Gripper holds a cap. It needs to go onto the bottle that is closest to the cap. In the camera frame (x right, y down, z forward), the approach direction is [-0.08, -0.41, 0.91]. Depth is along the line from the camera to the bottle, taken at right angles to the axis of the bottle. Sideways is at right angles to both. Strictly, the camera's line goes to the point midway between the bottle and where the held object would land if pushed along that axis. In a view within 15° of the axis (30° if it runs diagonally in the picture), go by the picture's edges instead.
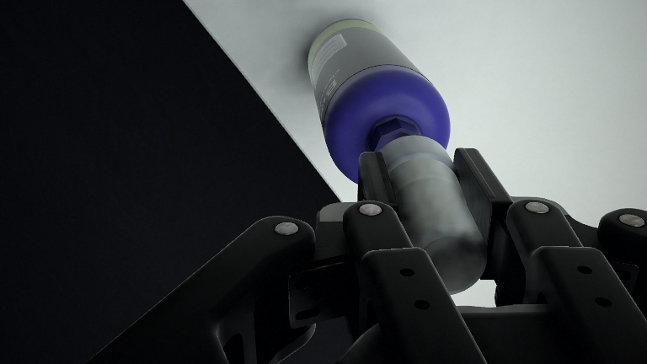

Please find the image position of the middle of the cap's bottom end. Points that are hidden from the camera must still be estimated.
(410, 172)

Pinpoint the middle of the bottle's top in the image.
(400, 153)

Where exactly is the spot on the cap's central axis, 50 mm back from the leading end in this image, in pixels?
(446, 261)

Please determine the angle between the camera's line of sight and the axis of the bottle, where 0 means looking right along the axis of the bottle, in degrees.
24°

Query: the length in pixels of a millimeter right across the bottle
2.8

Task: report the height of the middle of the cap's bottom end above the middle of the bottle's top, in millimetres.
29.6 mm

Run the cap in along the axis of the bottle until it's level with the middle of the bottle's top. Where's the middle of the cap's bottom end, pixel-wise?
(392, 139)

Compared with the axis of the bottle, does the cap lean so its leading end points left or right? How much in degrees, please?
right, 3°

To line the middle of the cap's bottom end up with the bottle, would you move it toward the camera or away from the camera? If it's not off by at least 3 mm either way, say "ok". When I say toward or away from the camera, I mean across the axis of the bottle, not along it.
away
